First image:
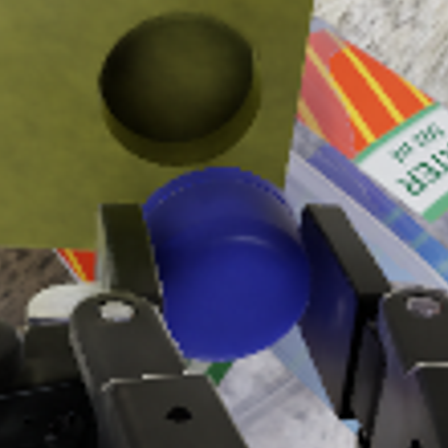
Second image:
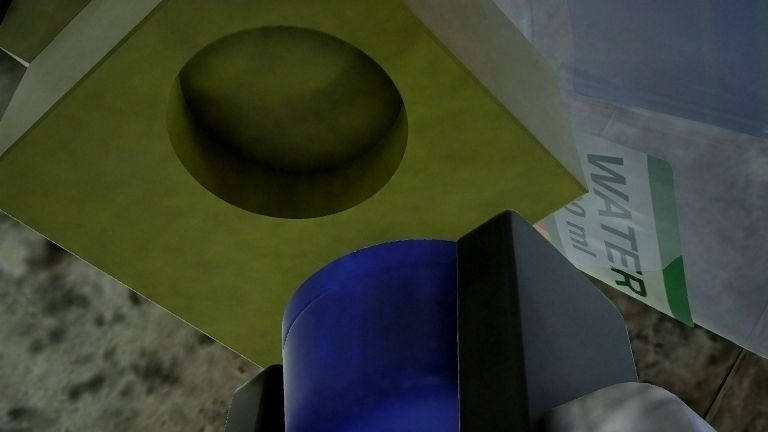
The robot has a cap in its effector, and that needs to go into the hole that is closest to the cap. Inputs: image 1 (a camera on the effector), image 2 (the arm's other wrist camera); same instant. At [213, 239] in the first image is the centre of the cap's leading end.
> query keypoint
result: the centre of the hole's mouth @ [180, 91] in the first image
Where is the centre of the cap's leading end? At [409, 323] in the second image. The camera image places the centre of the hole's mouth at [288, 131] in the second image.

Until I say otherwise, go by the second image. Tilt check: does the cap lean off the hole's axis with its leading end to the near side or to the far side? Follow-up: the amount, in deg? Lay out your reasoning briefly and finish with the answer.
If it were straight, the cap would be seen about 50° from end-on
It's seen about 53° from end-on
Its rear end leans 53 - 50 = 3° to the far side, so its leading end points to the near side
=> Near side, 3°

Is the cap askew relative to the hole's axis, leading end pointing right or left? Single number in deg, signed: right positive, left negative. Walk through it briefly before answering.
Leading end at [409, 323]
10 mm back along its center line: [419, 393]
If it were straight, that would be at [413, 392]
The difference has a component of 6.6 px right
At about 8.81 px/mm, that's 6.6 / 8.81 = 0.7 mm
Its rear end leans asin(0.7 / 10) = 4° that way, so its leading end points left
=> -4

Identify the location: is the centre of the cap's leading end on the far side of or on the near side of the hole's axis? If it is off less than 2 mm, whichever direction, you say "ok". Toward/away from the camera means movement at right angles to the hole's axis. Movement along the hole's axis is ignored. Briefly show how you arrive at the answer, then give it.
The second image: leading end at [409, 323], hole at [288, 131]
The first image: leading end at [213, 239], hole at [180, 91]
Let g be the gap along the axis, d the offset away from the second image's camera, and s the offset to the right in the second image
s ≈ 16.1 mm
In the second image it looks 21.4 mm out along the axis: 0.61 g + 0.79 d - 0.09 s = 21.4
In the first image it looks -0.1 mm across the axis (right is positive): -0.88 d + 0.47 s = -0.1
Solving: g = 26.2 mm, d = 8.7 mm
=> Far side

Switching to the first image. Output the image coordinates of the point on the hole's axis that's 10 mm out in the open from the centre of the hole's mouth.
[185, 112]

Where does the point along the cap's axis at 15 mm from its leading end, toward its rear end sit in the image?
[225, 291]

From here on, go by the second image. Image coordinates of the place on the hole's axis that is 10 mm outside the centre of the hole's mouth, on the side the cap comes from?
[283, 179]

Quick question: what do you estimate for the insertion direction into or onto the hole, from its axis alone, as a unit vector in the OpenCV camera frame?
[-0.02, -0.68, 0.73]

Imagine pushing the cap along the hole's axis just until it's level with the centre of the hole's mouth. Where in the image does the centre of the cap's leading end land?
[402, 182]

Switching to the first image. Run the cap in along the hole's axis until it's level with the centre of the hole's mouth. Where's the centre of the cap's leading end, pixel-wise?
[198, 172]
